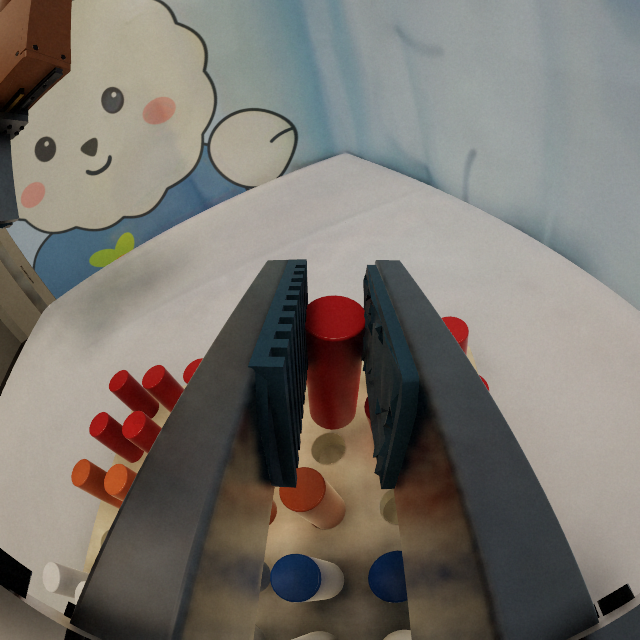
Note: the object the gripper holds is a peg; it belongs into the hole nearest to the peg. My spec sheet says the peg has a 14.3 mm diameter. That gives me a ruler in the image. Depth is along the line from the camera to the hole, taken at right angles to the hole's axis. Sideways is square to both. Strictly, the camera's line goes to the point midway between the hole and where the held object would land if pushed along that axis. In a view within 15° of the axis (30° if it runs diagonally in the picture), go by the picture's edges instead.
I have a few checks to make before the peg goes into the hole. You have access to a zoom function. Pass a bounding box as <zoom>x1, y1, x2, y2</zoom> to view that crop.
<zoom>200, 300, 430, 530</zoom>
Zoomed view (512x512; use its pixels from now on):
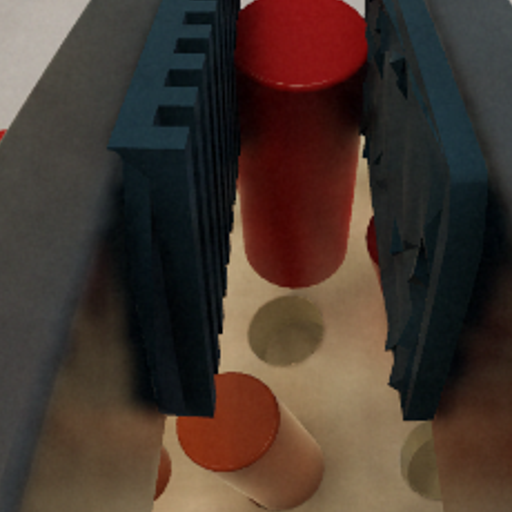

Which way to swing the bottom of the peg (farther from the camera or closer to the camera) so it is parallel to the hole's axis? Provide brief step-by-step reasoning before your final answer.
Bottom at [295, 245]
30 mm back along its center line: [297, 103]
If it were straight, that would be at [229, 108]
The difference has a component of 23.1 px closer to the camera
At about 6.67 px/mm, that's 23.1 / 6.67 = 3.5 mm
Its back end leans asin(3.5 / 30) = 7° that way, so its bottom points farther from the camera
Answer: closer

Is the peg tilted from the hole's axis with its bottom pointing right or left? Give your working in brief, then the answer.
Bottom at [295, 245]
30 mm back along its center line: [297, 103]
If it were straight, that would be at [229, 108]
The difference has a component of 61.0 px right
At about 9.21 px/mm, that's 61.0 / 9.21 = 6.6 mm
Its back end leans asin(6.6 / 30) = 13° that way, so its bottom points left
Answer: left

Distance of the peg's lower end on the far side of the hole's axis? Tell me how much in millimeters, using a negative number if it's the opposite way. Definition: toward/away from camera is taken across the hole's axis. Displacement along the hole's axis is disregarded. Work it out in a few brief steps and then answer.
Bottom at [295, 245], hole at [285, 329]
Gap along the axis ≈ 32.2 mm
Pushed straight in, it lands at [339, 333]
Its miss has a component of 30.1 px closer to the camera
Scale that way ≈ 4.94 px/mm
Offset = 30.1 / 4.94 = 6.1 mm
Answer: -6.1
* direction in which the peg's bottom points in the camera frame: [0.02, 0.72, 0.69]
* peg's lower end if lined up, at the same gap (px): [228, 241]
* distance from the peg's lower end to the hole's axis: 10.1 mm
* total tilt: 14°
